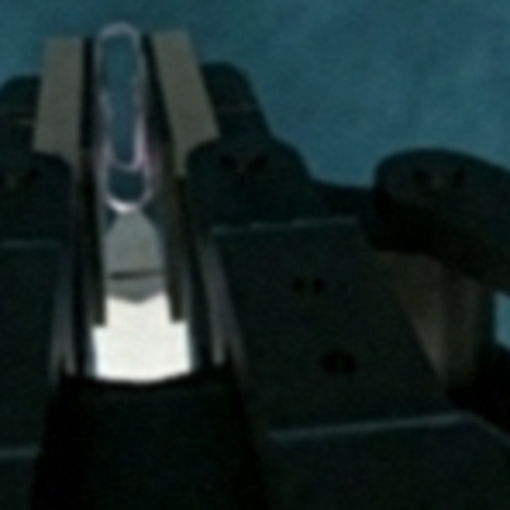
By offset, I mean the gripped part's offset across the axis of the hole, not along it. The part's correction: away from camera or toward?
Away from the camera.

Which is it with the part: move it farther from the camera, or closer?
Move it farther from the camera, 6.7 mm.

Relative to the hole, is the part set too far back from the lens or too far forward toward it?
Too far forward toward the lens, 6.7 mm.
